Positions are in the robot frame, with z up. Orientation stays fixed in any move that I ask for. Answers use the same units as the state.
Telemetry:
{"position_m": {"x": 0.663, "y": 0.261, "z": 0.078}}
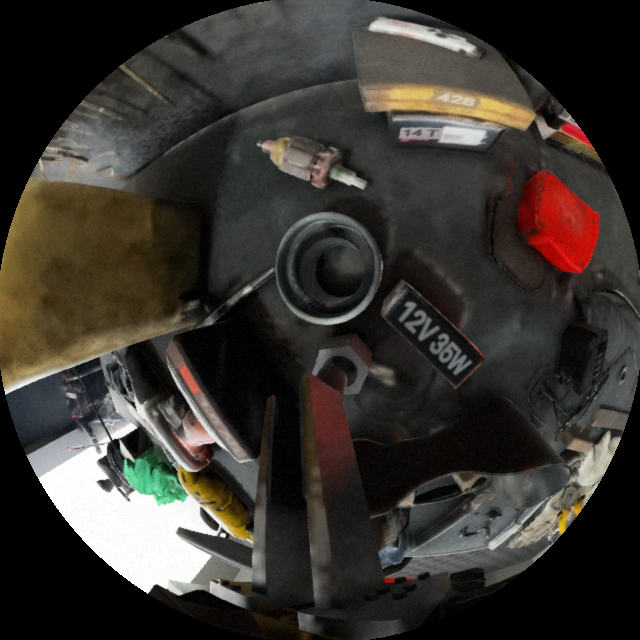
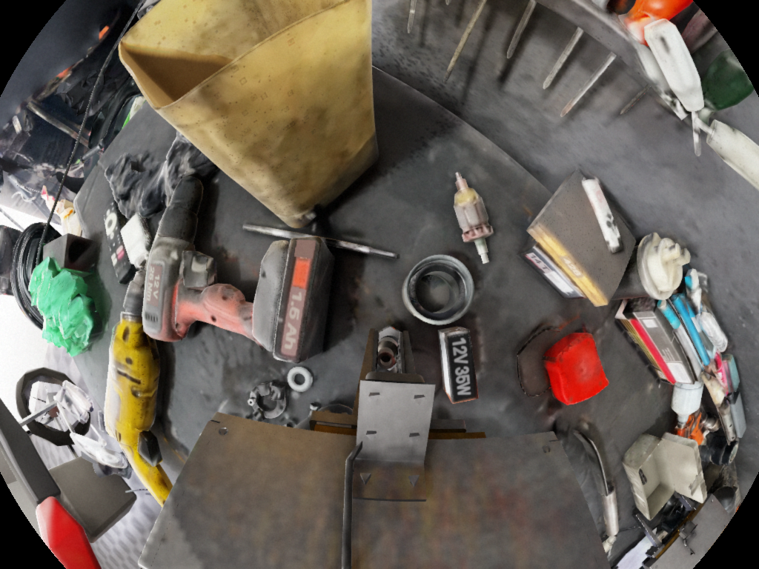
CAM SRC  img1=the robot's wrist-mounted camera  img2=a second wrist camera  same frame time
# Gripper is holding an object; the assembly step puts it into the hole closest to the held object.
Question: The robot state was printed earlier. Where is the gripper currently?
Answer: {"x": 0.663, "y": 0.261, "z": 0.078}
